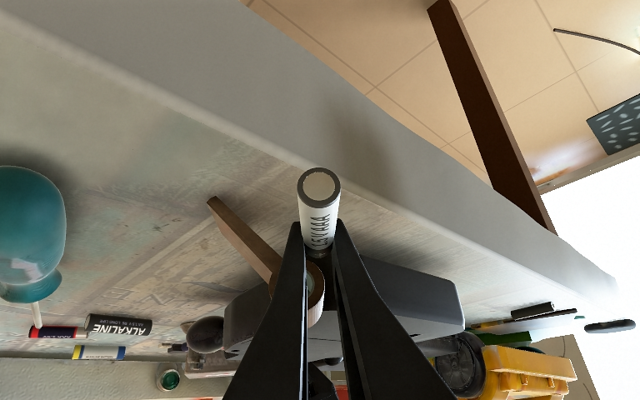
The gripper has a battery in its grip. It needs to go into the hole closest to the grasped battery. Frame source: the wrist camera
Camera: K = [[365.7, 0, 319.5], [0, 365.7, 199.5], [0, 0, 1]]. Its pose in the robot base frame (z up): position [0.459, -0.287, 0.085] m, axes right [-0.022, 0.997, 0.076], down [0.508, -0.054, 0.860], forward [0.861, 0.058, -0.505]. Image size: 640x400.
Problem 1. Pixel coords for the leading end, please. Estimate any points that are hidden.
[318, 245]

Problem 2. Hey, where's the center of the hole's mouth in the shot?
[296, 284]

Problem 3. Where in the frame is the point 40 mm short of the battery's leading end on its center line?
[318, 193]

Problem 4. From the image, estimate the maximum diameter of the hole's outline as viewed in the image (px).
31 px

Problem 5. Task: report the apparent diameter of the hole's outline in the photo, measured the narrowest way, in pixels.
30 px

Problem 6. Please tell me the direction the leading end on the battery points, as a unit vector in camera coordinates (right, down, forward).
[-0.01, 0.42, 0.91]

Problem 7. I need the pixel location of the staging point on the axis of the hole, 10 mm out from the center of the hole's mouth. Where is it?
[295, 275]

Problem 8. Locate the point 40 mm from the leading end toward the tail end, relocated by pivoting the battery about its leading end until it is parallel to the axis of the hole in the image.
[320, 179]

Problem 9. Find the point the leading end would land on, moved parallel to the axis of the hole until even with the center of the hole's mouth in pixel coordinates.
[317, 265]

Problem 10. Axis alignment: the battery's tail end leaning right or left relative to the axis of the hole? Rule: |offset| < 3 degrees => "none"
none

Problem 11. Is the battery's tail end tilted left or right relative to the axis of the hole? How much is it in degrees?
left, 1 degree

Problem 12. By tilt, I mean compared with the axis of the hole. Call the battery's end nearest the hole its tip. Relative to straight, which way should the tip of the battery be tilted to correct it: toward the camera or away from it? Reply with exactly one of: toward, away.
toward

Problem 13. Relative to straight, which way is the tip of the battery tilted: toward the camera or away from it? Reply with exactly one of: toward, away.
away

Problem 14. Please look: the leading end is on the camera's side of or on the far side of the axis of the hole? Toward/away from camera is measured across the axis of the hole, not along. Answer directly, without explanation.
far side

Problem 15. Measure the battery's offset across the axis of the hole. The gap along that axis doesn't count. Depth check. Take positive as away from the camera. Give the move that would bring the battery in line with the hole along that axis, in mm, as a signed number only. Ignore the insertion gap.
-7.0

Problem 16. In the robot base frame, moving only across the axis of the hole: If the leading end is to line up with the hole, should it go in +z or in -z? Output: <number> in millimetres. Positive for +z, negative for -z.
6.8

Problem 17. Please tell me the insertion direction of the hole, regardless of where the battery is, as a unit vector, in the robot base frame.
[1.00, 0.00, 0.00]

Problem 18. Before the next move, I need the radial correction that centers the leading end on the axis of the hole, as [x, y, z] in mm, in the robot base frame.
[0.0, -8.2, 6.8]

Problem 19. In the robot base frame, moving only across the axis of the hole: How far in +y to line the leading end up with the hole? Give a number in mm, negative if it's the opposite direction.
-8.2
